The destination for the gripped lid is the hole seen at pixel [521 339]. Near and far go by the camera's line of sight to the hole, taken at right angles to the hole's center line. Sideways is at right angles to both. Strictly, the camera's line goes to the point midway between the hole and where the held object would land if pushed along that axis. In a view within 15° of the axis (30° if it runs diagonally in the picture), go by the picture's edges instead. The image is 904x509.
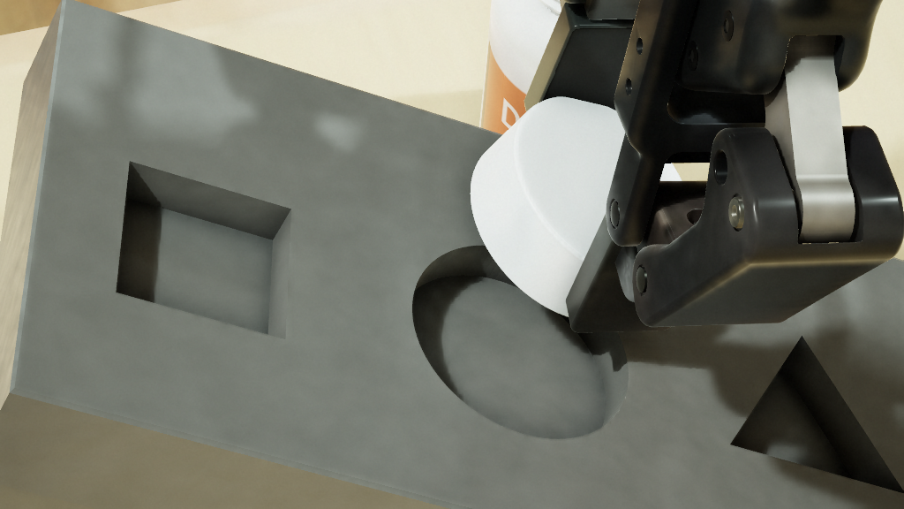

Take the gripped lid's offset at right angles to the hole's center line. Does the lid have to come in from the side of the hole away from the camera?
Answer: Yes
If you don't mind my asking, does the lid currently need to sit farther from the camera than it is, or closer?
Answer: closer
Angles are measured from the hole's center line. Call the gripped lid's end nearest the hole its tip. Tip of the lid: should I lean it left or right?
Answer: Right.
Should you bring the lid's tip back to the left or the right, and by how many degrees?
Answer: The right, 9°
